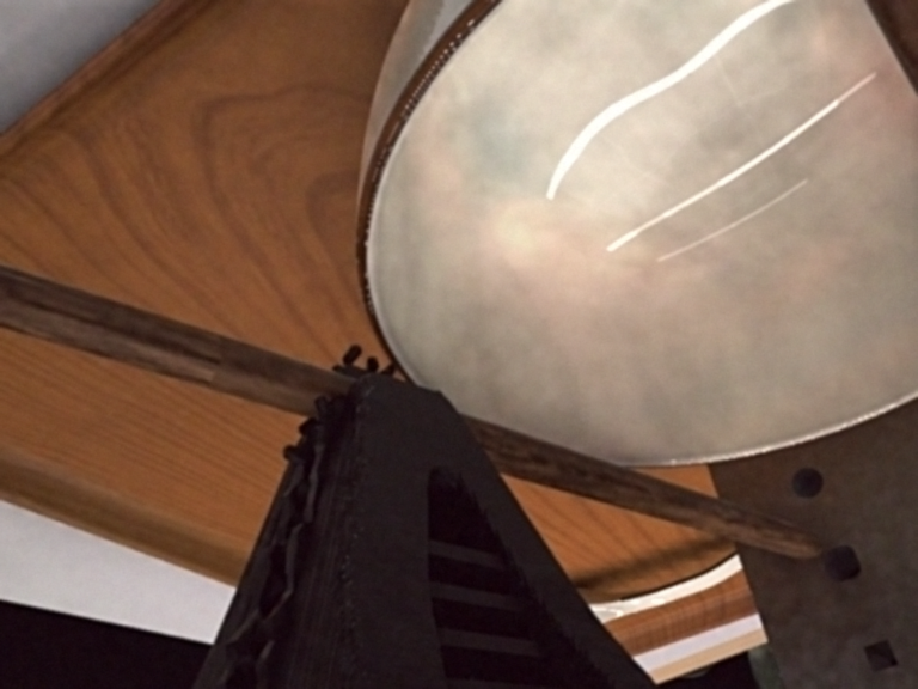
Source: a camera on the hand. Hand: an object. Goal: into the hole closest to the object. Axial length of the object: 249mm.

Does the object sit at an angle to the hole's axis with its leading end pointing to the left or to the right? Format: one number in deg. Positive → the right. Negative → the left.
2
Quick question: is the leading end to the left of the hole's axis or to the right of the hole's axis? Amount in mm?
4 mm left
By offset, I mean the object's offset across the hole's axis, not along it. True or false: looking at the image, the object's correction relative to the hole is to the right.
True
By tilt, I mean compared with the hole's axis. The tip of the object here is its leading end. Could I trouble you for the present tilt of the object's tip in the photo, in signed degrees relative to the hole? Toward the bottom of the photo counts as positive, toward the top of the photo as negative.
-7°
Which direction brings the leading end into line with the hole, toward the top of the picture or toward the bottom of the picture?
down
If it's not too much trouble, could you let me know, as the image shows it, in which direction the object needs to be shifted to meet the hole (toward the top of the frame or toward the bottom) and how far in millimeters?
Toward the bottom of the frame, 3 mm
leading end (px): (809, 545)
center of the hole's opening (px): (841, 563)
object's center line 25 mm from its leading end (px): (759, 529)
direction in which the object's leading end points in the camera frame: [0.68, 0.28, 0.67]
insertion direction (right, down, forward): [0.66, 0.40, 0.64]
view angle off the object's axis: 23°
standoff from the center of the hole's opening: 8 mm
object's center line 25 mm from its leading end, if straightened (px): (761, 514)
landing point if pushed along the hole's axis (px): (822, 553)
